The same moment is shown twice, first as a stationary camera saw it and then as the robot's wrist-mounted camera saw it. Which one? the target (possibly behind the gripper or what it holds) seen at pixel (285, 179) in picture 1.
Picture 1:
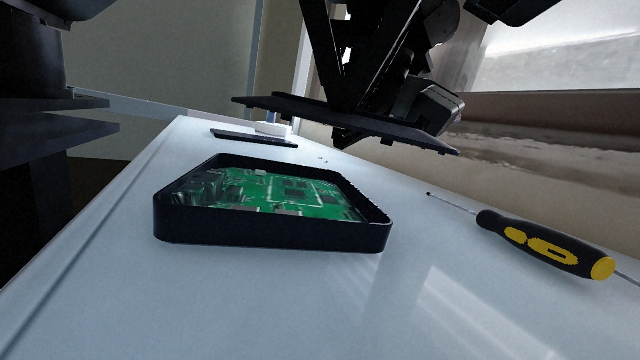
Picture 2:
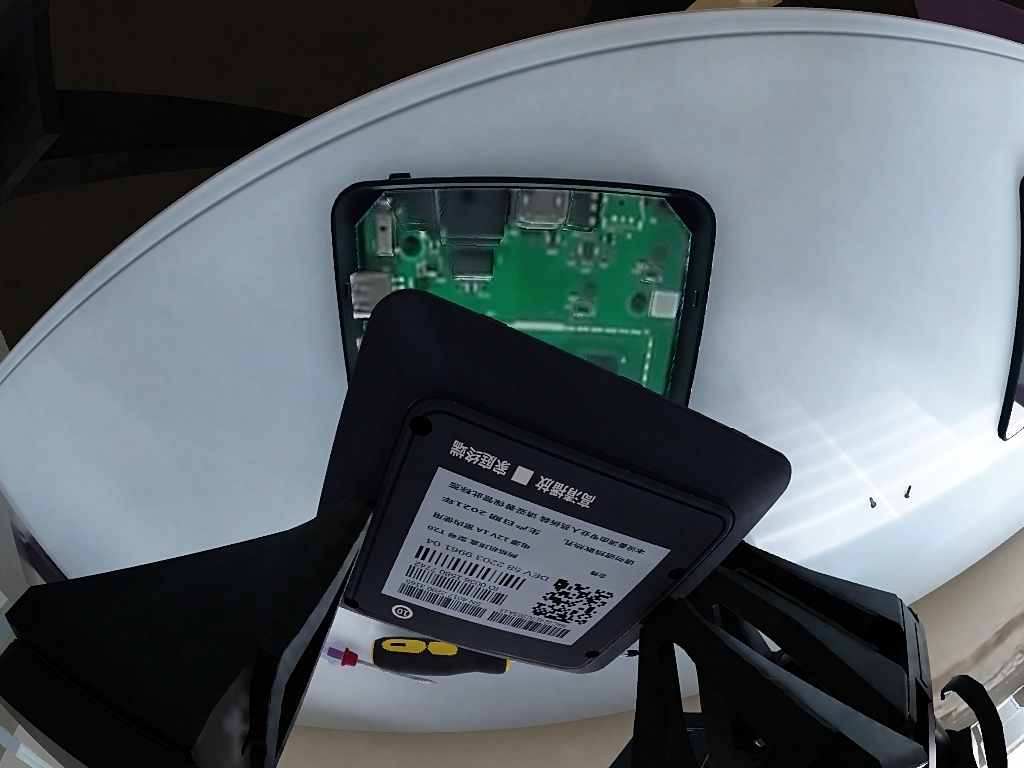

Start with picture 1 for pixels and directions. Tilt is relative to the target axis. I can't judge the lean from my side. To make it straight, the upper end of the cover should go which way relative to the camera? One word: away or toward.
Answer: away
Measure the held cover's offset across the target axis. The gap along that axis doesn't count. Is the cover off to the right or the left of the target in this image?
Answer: The right
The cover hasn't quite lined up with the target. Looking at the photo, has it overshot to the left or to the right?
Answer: It has overshot to the right.
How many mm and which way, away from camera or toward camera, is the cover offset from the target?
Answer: 8 mm away from the camera.
